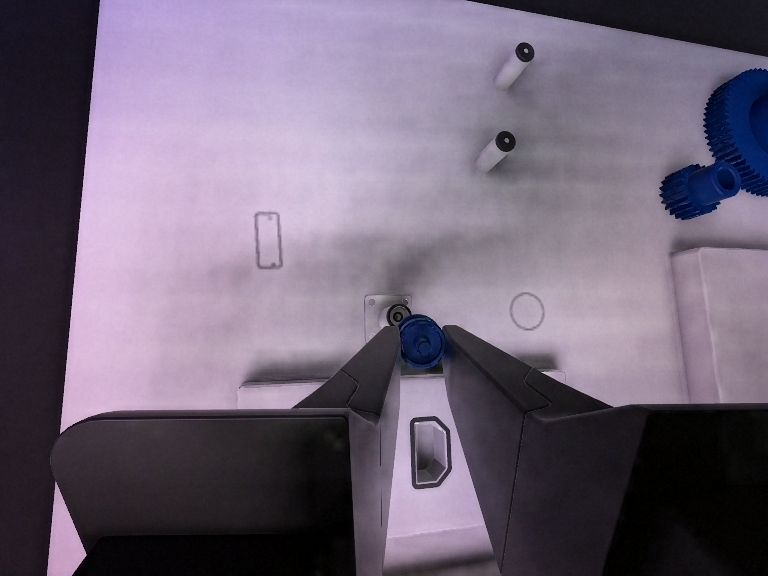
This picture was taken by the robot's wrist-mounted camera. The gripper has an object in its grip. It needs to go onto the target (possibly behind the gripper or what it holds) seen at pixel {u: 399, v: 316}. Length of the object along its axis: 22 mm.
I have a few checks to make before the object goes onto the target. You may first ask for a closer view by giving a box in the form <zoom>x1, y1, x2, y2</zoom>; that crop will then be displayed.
<zoom>360, 280, 470, 390</zoom>
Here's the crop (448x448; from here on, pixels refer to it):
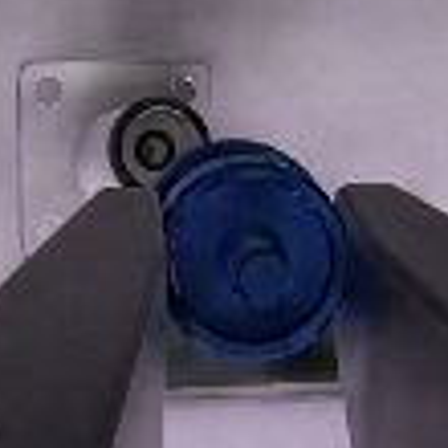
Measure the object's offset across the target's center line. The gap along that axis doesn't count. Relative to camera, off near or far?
Far
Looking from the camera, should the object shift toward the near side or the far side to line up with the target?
Near side
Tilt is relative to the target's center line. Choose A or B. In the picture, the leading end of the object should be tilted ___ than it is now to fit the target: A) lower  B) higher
A
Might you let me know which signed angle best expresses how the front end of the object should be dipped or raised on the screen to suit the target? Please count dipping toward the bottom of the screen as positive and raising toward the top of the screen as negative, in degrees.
+6°
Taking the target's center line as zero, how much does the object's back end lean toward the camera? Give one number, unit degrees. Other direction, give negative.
13
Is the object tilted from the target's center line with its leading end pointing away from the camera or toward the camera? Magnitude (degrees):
Away, 13°
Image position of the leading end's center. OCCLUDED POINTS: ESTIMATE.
(233, 233)
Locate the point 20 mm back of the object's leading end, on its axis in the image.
(261, 274)
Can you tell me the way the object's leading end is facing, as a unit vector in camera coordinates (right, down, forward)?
[0.00, 0.00, 1.00]
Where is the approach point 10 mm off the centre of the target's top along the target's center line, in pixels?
(197, 139)
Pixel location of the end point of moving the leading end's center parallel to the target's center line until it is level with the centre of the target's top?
(219, 234)
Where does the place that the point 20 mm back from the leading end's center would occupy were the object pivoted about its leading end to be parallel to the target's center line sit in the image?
(327, 229)
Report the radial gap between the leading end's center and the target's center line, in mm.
8 mm
